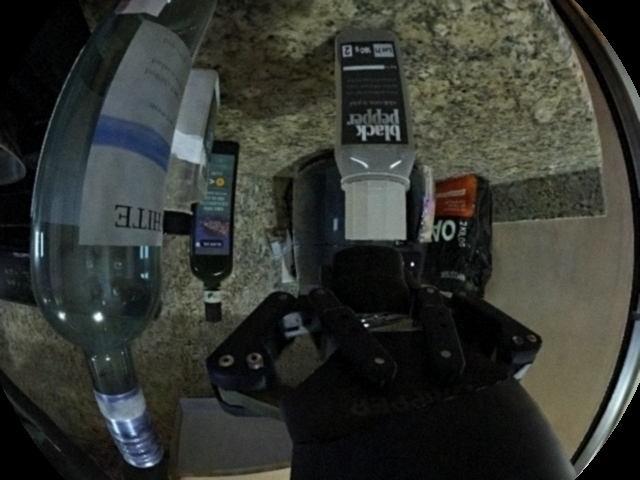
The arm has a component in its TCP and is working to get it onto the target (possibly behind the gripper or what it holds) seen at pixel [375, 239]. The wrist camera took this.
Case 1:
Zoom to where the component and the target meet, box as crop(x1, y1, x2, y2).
crop(310, 210, 440, 340)
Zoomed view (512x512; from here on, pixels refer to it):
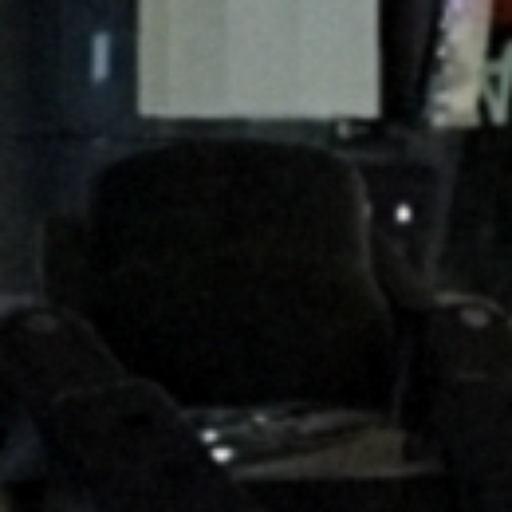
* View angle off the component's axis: 69°
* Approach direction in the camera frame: [0.02, -1.00, 0.03]
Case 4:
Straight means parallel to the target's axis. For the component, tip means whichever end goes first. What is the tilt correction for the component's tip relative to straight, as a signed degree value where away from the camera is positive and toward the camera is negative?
-24°
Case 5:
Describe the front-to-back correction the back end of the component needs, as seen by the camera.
Leaning away from the camera
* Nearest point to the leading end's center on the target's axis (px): (256, 193)
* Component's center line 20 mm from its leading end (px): (229, 312)
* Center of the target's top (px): (257, 115)
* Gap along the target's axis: 13.4 mm
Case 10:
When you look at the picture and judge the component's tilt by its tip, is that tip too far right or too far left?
The tip is too far left.
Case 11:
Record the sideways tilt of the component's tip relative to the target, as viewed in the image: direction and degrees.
Left, 5°
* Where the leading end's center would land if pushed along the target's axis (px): (225, 113)
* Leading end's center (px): (223, 194)
